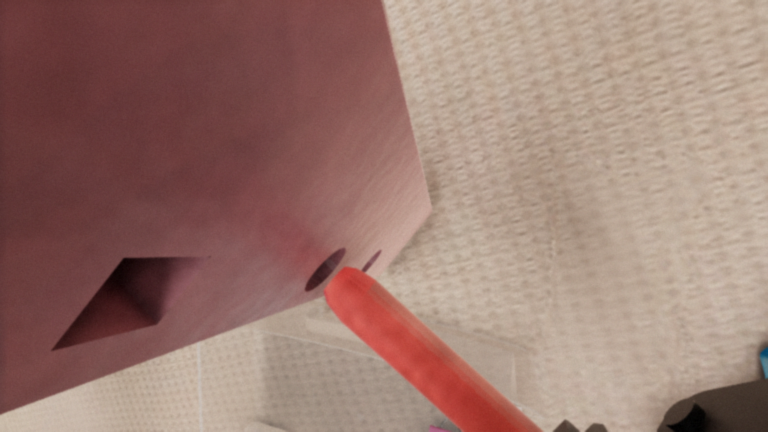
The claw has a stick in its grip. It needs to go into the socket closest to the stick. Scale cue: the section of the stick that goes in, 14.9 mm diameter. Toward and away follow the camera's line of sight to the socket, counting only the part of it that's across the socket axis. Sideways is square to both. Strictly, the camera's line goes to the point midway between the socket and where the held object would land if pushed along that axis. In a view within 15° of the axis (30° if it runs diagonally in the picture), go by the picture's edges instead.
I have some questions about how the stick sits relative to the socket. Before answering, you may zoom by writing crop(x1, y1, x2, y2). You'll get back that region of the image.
crop(260, 162, 530, 432)
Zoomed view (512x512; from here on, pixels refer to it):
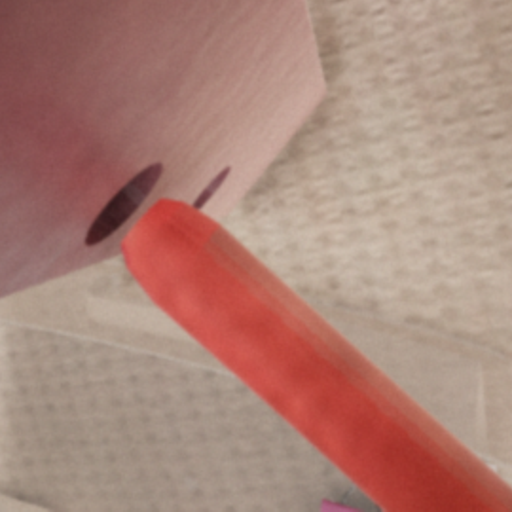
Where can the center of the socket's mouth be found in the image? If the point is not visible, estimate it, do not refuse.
(125, 204)
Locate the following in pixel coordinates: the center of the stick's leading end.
(141, 220)
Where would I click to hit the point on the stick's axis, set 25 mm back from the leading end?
(266, 337)
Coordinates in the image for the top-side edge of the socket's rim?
(162, 164)
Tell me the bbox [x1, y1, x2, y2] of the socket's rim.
[84, 162, 162, 246]
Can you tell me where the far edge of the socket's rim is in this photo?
(134, 212)
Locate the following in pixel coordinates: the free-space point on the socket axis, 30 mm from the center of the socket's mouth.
(285, 350)
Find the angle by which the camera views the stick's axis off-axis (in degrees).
85
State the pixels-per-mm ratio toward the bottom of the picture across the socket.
7.1
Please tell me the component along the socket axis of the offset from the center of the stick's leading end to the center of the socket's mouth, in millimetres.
2.7
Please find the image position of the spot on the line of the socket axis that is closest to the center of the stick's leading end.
(138, 216)
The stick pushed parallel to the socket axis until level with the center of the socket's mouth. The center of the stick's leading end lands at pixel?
(128, 208)
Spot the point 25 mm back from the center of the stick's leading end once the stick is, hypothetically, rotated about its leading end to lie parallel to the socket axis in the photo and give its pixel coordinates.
(269, 337)
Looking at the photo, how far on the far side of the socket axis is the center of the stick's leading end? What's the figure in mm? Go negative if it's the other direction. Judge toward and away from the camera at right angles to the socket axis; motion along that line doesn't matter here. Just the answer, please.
+3.5
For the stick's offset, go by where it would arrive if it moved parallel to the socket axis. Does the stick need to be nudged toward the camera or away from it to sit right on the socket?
Toward it
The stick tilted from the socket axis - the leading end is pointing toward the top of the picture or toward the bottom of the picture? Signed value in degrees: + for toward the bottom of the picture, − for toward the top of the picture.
-1
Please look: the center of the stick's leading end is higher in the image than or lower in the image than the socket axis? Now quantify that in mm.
0.2 mm lower
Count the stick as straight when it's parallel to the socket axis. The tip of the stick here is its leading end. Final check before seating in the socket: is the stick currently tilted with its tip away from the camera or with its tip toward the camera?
It is tilted with its tip 7° toward the camera.
